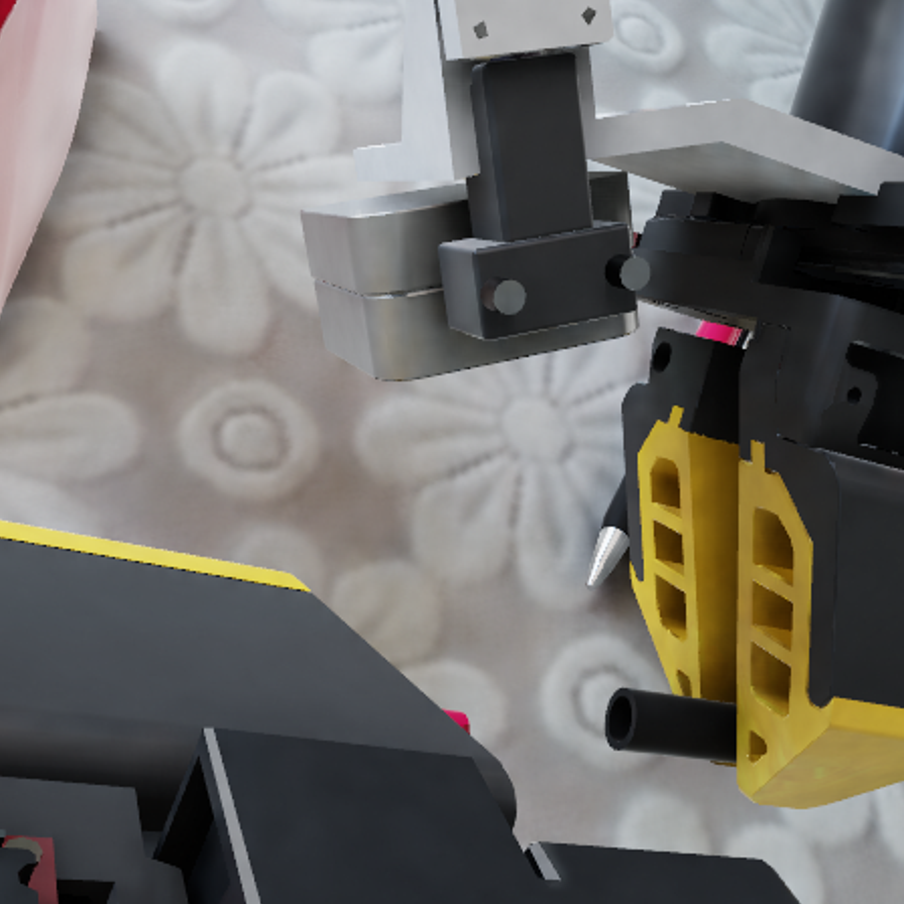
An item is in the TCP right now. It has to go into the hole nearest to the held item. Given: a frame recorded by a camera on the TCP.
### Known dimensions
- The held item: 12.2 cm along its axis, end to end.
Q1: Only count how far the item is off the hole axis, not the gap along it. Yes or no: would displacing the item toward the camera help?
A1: No
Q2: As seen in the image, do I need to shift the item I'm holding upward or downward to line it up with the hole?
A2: upward
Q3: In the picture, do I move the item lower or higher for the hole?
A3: Move it higher in the picture.
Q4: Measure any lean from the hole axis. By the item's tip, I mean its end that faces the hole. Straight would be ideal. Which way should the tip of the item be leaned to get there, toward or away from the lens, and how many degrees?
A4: Toward the lens, 8°
